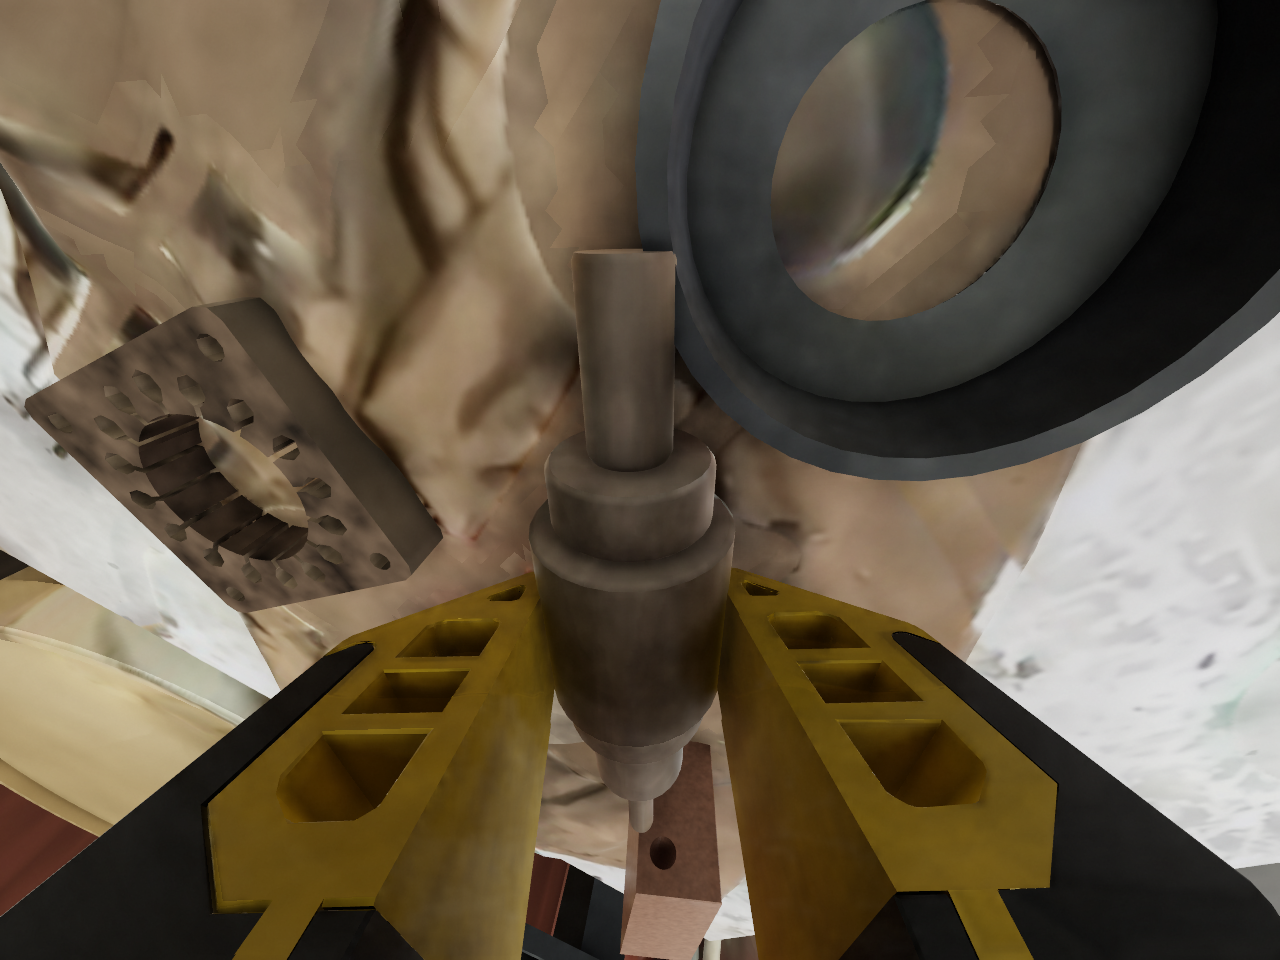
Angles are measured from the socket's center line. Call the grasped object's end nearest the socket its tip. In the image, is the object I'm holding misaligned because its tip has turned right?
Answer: Yes

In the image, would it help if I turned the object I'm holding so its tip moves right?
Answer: No

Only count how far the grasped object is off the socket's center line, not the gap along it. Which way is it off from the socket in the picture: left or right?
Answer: Left

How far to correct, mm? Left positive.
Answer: -8.2 mm

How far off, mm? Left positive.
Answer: 8.2 mm

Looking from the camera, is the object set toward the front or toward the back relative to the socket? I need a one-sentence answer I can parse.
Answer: It is set toward the back.

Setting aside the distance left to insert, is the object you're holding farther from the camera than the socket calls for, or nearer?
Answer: Farther
